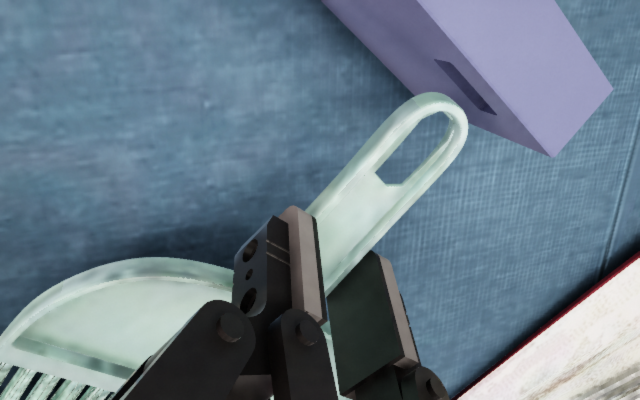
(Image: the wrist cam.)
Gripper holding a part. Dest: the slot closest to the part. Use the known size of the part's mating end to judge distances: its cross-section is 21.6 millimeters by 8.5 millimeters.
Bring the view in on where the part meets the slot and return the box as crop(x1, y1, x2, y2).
crop(270, 0, 570, 300)
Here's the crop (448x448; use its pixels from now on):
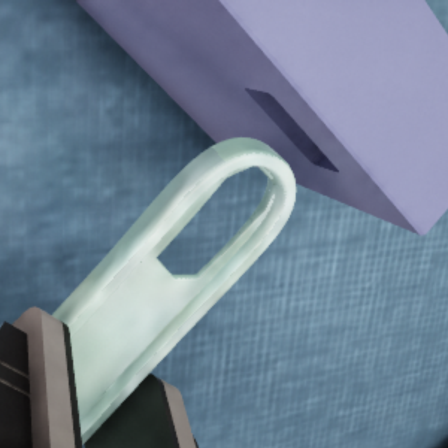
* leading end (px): (276, 152)
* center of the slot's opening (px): (292, 131)
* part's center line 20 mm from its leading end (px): (200, 236)
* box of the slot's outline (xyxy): [241, 86, 342, 174]
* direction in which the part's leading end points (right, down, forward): [0.62, -0.72, -0.31]
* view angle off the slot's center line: 76°
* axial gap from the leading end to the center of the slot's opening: 4.6 mm
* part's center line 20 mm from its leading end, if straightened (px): (202, 240)
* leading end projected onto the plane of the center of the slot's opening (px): (293, 131)
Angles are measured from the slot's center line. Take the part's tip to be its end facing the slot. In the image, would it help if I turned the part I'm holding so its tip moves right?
No
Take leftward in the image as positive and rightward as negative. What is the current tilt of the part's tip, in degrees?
-2°
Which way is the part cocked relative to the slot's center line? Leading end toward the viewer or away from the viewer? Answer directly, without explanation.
toward
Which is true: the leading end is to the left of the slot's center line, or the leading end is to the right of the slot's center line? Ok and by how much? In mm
0.2 mm right
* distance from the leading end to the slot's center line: 0.3 mm
